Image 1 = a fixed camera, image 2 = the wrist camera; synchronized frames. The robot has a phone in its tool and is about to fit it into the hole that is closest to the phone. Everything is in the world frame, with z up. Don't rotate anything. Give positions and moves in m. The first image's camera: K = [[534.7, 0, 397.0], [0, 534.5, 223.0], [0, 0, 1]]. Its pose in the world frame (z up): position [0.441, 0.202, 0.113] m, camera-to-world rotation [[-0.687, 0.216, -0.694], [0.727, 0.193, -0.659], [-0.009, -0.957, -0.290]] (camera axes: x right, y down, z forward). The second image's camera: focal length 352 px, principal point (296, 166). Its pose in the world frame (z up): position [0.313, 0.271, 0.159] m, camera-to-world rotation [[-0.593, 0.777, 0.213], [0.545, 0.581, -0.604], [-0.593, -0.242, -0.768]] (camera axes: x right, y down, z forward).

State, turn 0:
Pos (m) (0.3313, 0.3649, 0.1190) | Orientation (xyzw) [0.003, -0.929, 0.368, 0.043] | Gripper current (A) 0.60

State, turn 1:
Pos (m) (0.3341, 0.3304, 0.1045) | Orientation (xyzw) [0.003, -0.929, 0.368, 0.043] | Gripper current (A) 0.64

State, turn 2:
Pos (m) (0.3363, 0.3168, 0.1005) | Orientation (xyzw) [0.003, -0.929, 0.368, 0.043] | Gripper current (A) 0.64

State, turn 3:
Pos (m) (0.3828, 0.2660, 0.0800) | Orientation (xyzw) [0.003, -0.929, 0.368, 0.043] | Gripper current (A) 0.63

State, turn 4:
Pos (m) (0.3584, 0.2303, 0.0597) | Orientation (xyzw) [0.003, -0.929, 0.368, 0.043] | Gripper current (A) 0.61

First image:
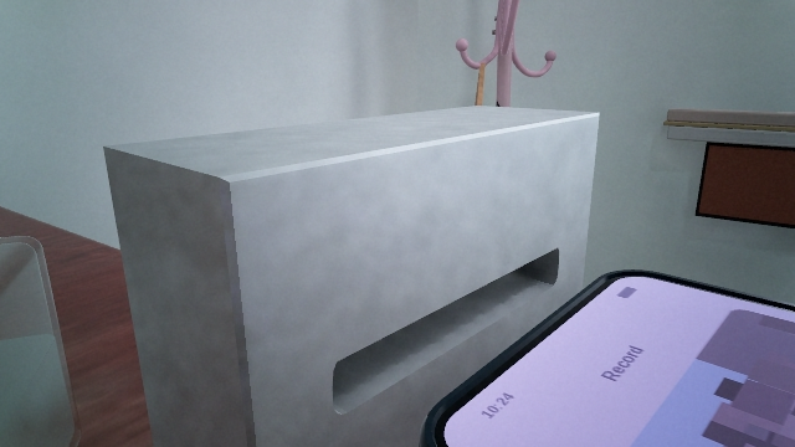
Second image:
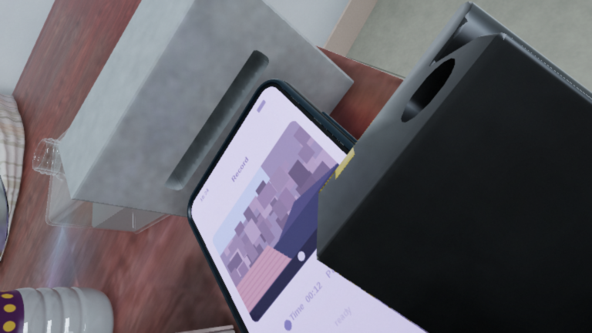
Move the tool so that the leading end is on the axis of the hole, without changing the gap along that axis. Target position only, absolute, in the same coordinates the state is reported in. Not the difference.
(0.3569, 0.2303, 0.0612)
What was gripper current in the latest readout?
0.61 A
